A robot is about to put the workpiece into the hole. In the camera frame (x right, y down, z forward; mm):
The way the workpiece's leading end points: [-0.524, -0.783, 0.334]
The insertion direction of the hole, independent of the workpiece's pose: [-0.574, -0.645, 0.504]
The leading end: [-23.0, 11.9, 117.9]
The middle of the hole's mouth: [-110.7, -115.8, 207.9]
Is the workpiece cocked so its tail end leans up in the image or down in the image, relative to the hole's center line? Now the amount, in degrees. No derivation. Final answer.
13° down

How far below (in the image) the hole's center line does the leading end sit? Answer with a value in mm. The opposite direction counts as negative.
+8

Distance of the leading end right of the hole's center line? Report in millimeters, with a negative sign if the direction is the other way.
-18
